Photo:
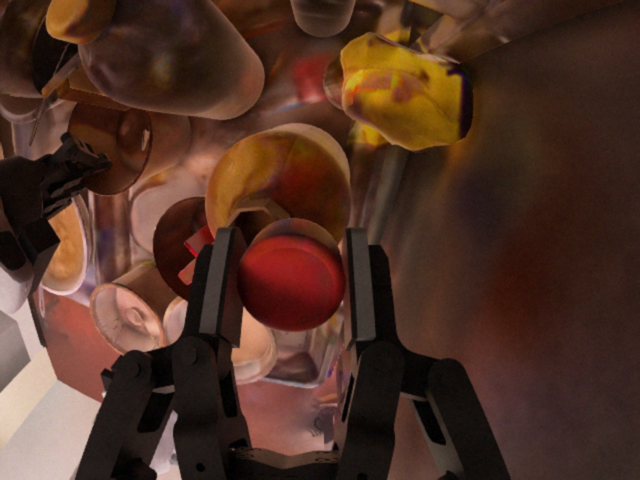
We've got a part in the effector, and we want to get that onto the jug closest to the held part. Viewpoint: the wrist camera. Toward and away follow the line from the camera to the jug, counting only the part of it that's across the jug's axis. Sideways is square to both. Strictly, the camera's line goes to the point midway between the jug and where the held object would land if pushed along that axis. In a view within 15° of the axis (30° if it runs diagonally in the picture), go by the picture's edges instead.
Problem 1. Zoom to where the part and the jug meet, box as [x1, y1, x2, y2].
[150, 180, 410, 440]
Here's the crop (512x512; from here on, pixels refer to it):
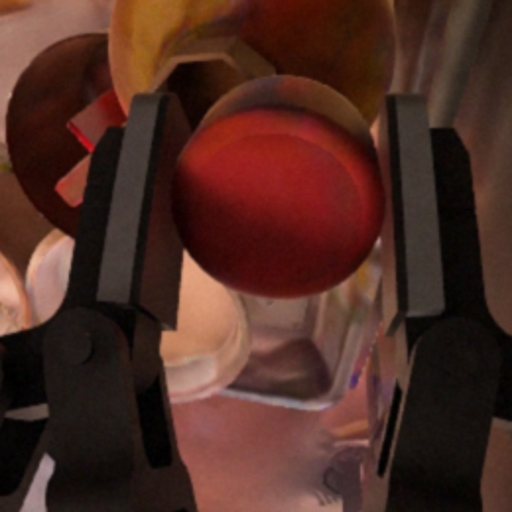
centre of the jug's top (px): [206, 118]
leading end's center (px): [284, 164]
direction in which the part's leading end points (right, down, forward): [-0.02, -0.30, 0.95]
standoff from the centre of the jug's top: 1.30 cm
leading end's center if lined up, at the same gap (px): [192, 140]
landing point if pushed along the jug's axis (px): [289, 139]
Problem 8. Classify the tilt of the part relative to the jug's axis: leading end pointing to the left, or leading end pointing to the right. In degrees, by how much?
0°
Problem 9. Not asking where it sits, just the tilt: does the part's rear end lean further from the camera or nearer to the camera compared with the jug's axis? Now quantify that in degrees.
2° nearer
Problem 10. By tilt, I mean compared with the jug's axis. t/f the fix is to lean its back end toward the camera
false
